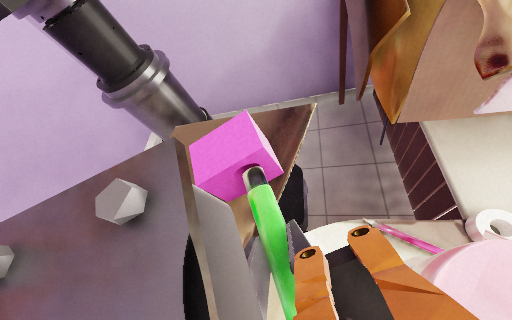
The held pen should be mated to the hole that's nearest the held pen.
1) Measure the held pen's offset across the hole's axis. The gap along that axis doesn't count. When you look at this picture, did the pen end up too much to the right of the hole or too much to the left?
right
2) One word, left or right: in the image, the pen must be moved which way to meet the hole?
left
